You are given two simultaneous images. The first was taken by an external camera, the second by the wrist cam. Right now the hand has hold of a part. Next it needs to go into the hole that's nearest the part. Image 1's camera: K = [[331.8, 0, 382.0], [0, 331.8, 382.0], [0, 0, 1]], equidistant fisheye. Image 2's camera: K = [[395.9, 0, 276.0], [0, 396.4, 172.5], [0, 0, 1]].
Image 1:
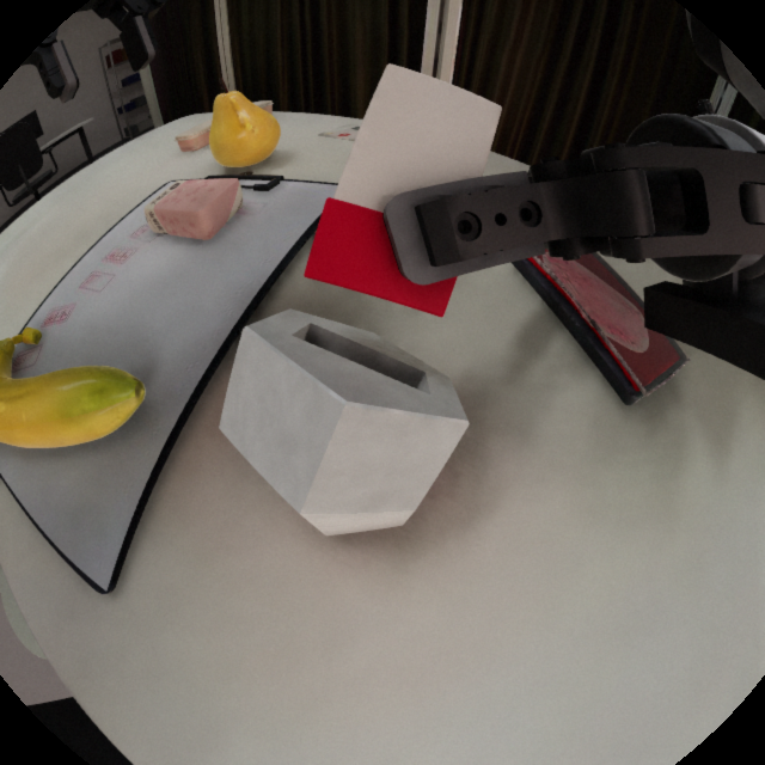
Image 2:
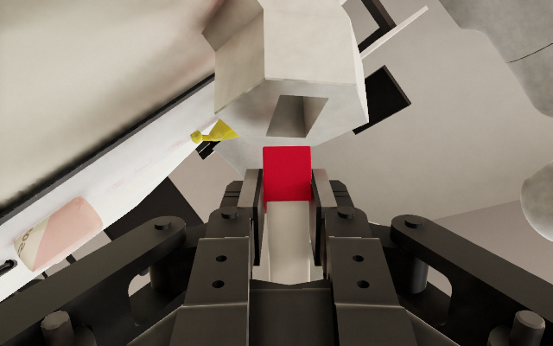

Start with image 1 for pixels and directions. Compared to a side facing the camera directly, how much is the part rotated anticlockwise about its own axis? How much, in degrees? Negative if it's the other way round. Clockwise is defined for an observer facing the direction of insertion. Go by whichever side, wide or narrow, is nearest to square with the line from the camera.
5
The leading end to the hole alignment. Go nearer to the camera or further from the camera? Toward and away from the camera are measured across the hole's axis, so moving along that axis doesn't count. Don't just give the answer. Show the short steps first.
Image 1: leading end at [372, 292], hole at [365, 355]
Image 2: leading end at [284, 158], hole at [294, 118]
Let g be the gap along the axis, d the offset away from image 1's camera, and s the offset to the right in image 1
s ≈ -4.8 mm
In image 1 it looks 16.5 mm out along the axis: 0.96 g + 0.27 d + 0.01 s = 16.5
In image 2 it looks -4.9 mm across the axis (right is positive): -0.98 d + 0.21 s = -4.9
Solving: g = 16.1 mm, d = 4.0 mm
Answer: Nearer
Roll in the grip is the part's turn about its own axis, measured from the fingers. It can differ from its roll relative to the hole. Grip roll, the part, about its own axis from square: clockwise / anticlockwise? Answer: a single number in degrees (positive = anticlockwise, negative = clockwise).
-3
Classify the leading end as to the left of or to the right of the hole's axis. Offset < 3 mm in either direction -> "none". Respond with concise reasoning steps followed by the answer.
Leading end at [372, 292], hole at [365, 355]
Gap along the axis ≈ 16.1 mm
Pushed straight in, it lands at [350, 345]
Its miss has a component of 17.3 px to the left
Scale that way ≈ 3.6 px/mm
Offset = 17.3 / 3.6 = 4.8 mm
Answer: Left
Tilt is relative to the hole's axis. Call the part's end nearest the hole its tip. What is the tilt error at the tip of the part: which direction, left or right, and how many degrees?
Right, 6°
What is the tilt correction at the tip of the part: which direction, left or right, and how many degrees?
Left, 6°
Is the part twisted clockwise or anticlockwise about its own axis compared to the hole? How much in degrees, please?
Anticlockwise, 8 deg
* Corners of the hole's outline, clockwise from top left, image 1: [291, 335], [310, 322], [425, 372], [430, 395]
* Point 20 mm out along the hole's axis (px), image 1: [395, 287]
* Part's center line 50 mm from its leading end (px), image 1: [428, 128]
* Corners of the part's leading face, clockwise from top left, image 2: [262, 145], [310, 145], [301, 168], [262, 168]
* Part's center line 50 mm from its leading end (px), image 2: [287, 282]
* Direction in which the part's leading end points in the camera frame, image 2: [-0.02, -0.97, 0.22]
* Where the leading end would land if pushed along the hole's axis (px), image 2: [283, 123]
